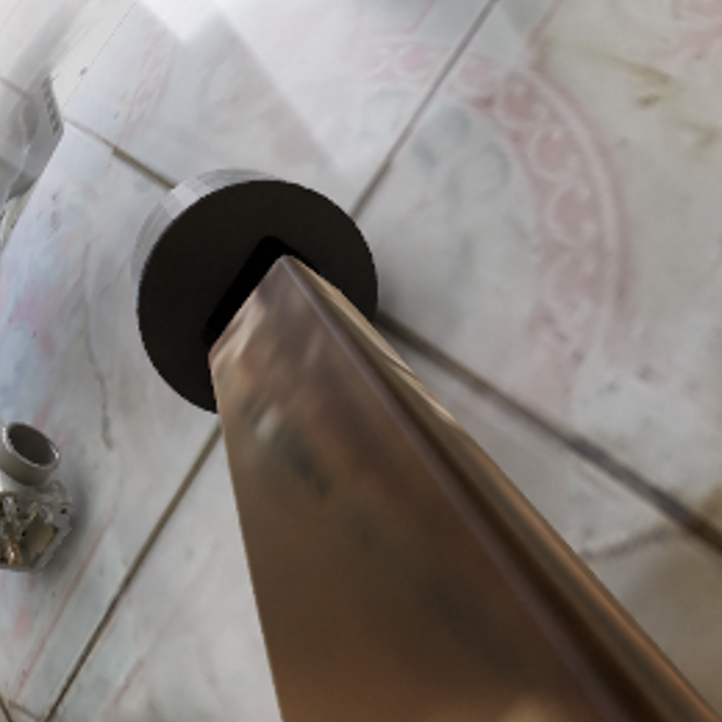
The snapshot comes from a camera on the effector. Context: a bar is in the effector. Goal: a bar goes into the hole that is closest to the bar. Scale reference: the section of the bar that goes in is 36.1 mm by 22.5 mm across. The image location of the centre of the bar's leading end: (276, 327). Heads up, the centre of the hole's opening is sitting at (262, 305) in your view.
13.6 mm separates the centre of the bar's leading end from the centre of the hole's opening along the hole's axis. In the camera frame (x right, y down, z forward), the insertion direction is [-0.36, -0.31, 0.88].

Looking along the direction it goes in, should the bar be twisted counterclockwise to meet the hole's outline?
Yes.
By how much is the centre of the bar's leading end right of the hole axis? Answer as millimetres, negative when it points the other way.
0
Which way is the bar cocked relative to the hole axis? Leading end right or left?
right
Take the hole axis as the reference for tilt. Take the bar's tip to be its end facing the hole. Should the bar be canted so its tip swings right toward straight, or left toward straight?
Left
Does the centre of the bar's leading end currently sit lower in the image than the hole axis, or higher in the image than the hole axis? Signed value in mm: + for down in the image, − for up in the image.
2
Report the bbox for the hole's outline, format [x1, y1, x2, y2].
[195, 230, 329, 376]
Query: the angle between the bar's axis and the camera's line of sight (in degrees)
20°
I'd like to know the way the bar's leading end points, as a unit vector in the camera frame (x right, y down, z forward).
[-0.25, -0.31, 0.92]
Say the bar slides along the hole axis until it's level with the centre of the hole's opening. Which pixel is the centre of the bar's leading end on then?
(264, 312)
